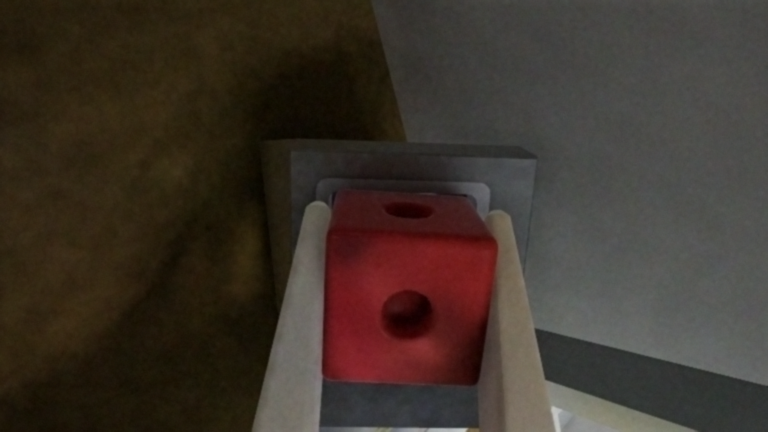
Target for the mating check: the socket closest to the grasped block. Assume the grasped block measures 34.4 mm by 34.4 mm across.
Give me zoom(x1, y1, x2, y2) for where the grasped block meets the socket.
zoom(260, 110, 560, 410)
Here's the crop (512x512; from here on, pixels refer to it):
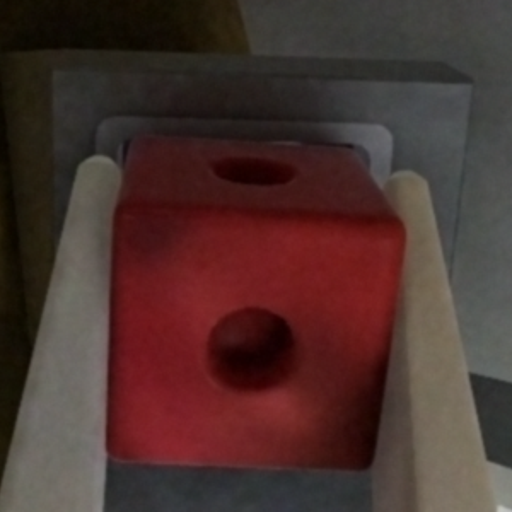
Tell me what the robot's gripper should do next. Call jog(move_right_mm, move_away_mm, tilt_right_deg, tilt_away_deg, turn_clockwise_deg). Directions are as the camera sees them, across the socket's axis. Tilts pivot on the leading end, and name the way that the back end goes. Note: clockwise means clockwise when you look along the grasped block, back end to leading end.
jog(0.1, 3.2, 1, -1, -2)
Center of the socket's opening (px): [239, 260]
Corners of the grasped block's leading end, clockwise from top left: [131, 131], [357, 145], [332, 347], [122, 336]
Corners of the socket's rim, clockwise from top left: [117, 137], [372, 144], [351, 372], [114, 368]
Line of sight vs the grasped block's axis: 22 degrees
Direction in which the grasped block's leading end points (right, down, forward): [-0.03, -0.30, 0.95]
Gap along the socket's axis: 1 mm
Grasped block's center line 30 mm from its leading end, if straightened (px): [250, 329]
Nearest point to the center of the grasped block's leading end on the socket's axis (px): [239, 262]
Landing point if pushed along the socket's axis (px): [235, 241]
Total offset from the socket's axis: 3 mm
